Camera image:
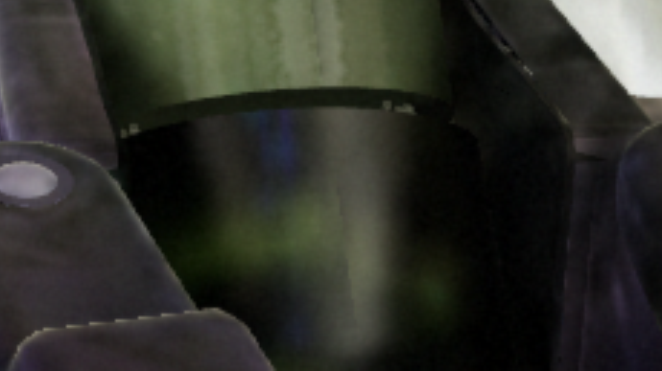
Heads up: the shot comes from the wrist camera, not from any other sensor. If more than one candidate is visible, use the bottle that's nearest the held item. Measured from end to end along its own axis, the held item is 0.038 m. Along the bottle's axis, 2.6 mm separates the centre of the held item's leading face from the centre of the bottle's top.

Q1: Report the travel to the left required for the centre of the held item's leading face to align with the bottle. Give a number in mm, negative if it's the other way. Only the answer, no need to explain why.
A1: 0
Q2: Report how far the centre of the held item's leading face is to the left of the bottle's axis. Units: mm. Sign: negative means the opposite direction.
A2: 0
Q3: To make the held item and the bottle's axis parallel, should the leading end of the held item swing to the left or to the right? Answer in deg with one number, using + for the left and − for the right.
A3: 0
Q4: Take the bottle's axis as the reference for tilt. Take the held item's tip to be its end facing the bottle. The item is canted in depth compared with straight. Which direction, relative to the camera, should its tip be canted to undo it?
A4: Toward the camera
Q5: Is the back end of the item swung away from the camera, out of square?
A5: No
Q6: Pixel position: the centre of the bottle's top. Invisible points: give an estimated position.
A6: (270, 131)
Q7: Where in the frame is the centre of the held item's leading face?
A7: (271, 166)
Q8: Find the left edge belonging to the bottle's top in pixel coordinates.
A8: (90, 147)
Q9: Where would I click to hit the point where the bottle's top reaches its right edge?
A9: (456, 115)
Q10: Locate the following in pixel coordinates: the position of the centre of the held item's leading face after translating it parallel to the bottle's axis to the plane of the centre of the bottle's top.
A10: (267, 132)
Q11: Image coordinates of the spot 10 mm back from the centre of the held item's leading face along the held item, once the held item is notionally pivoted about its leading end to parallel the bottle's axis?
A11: (289, 301)
